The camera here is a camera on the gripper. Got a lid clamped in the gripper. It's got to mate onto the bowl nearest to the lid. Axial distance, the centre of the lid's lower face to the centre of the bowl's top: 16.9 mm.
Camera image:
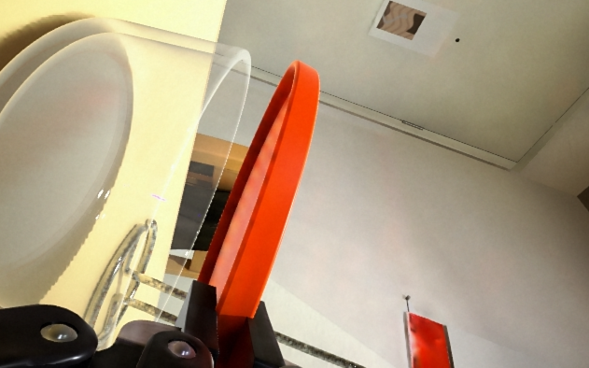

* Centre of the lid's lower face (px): [226, 222]
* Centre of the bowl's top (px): [194, 206]
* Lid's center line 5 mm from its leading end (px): [236, 226]
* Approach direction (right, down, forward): [-0.93, -0.36, 0.04]
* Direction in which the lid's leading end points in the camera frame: [-0.93, -0.37, -0.05]
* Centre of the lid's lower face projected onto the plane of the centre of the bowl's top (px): [192, 209]

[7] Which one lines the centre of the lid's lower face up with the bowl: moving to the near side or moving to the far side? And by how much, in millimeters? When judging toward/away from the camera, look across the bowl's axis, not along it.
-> Can't tell exactly from this view: somewhere between 11.0 mm to the near side and 5.0 mm to the far side. I'd look again from closer, or from another side.

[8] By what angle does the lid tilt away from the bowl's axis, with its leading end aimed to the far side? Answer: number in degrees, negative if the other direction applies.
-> -5

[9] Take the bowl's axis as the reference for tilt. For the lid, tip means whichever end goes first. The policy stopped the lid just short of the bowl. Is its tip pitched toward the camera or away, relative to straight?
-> Its tip is pitched toward the camera.

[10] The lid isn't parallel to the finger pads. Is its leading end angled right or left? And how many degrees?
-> Left, 88 degrees
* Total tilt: 5 degrees
